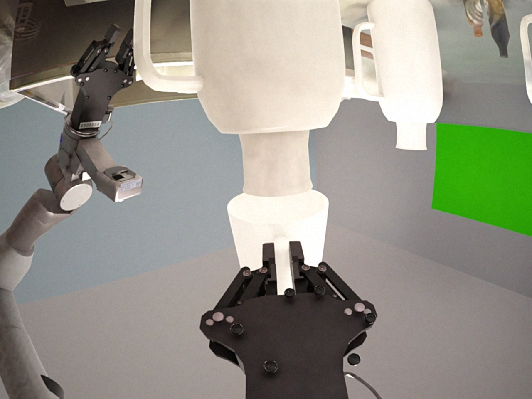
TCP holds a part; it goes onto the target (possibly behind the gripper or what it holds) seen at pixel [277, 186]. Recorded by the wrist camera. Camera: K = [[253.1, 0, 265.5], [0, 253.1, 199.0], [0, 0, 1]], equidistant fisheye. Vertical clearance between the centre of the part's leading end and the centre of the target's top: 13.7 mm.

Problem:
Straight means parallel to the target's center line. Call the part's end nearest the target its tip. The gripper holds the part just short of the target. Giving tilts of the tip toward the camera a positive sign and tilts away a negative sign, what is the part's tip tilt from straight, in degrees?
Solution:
+4°
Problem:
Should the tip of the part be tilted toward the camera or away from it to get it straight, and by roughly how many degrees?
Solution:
Away from the camera, 4°
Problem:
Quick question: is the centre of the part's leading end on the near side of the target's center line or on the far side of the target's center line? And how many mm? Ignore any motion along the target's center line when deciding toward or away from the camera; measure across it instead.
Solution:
Unclear from this view: somewhere between 8.0 mm to the near side and 8.0 mm to the far side. A closer look or another angle would help.
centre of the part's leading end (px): (277, 201)
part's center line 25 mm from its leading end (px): (279, 226)
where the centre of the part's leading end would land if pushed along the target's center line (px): (276, 186)
